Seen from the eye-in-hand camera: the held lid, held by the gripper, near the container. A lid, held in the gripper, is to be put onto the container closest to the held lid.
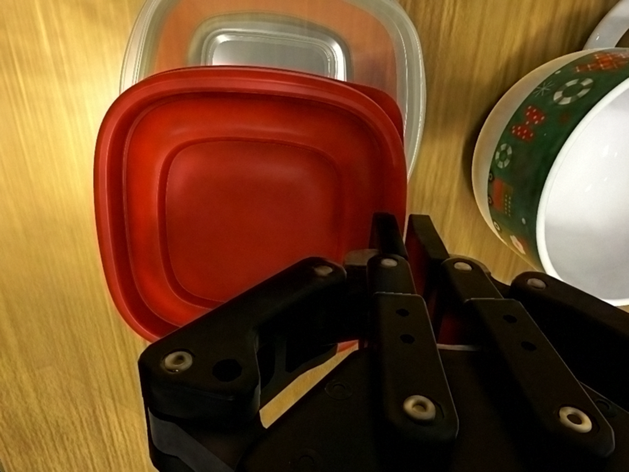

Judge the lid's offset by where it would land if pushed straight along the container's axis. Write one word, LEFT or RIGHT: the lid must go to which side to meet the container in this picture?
RIGHT
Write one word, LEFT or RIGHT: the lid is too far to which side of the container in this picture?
LEFT
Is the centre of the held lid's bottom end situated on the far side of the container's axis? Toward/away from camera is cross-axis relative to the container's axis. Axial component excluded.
Yes
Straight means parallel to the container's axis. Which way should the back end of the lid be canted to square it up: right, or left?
It should be canted right.
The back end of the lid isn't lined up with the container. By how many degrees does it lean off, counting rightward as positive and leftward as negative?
-8°
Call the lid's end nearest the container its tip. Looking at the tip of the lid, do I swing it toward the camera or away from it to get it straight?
Toward
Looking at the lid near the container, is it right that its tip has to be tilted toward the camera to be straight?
Yes
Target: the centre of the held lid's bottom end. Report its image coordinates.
(258, 220)
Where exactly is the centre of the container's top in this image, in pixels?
(284, 135)
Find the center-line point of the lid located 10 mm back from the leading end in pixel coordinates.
(256, 229)
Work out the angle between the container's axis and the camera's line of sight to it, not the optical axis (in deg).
14 deg
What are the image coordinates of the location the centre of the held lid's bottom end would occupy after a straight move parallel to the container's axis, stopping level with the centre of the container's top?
(257, 210)
